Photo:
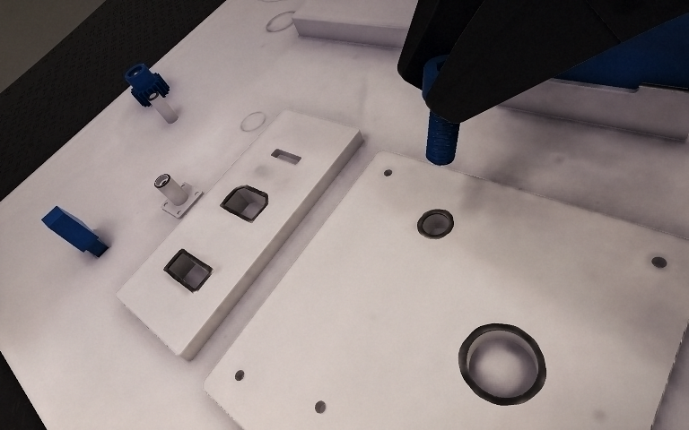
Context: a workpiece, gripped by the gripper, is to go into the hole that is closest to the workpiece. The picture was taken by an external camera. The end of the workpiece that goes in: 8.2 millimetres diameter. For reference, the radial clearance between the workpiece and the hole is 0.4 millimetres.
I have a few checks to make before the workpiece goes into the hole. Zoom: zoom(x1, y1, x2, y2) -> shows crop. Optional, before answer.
zoom(350, 100, 540, 290)
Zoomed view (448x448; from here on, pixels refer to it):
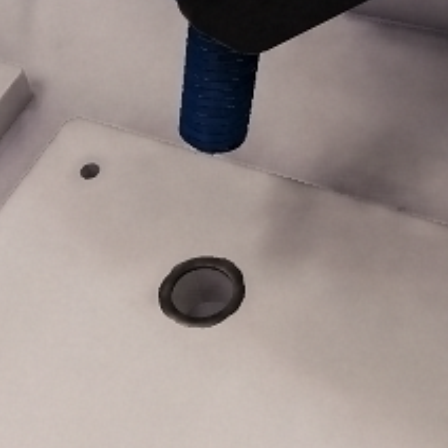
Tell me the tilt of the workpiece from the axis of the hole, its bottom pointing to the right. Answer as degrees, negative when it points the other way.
-14
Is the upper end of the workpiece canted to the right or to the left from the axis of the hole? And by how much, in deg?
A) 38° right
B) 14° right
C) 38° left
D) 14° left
B
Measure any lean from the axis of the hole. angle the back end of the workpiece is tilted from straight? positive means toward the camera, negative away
-5°
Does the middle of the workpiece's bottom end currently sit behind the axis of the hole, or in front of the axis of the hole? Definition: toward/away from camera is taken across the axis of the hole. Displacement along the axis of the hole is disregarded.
behind
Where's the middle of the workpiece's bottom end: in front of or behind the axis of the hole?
behind
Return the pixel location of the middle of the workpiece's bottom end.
[212, 133]
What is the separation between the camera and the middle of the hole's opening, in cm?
14.6 cm
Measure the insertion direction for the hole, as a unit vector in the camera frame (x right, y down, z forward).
[0.31, 0.56, 0.76]
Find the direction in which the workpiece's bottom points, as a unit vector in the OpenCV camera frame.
[0.08, 0.67, 0.74]
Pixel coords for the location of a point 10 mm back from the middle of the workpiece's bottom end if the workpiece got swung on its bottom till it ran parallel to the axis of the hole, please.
[200, 74]
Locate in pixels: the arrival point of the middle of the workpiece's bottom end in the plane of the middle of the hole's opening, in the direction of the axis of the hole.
[241, 272]
